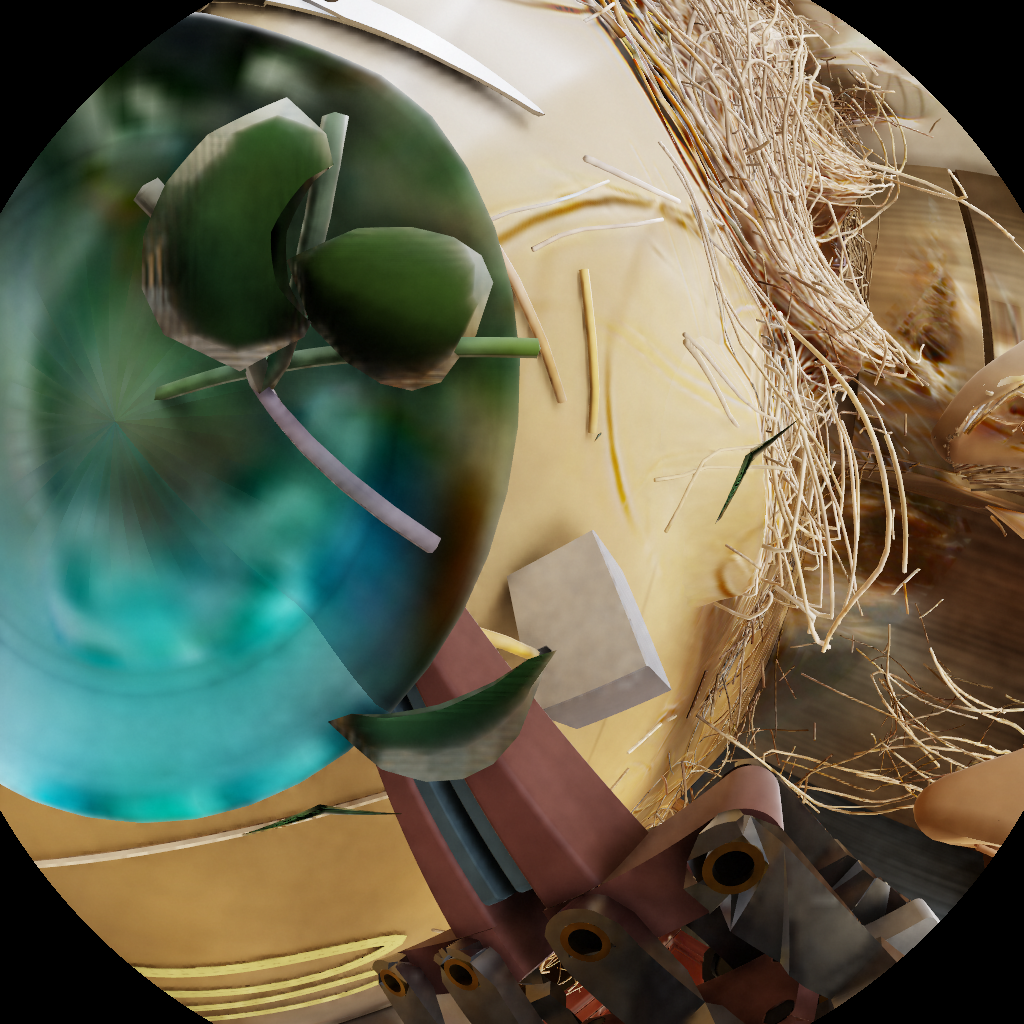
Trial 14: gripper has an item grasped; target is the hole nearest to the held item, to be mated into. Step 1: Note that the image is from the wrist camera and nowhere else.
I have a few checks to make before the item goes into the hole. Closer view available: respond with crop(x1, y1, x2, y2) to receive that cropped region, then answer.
crop(460, 610, 570, 720)
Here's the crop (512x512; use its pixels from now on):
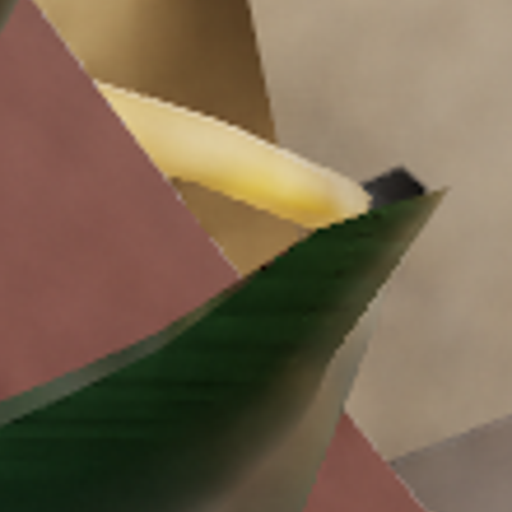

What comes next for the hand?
Swing the item's rear end 7° toward the top of the picture and 4° to the near side, pivoting on its leading end. Move the item 1.6 mm toward the top of the picture and 2.4 mm to the near side. Then guide it straight in.
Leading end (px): [347, 210]
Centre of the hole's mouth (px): [389, 208]
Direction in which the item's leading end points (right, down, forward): [0.63, 0.48, 0.61]
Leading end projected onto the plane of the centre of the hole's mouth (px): [349, 212]
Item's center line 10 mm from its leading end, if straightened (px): [264, 157]
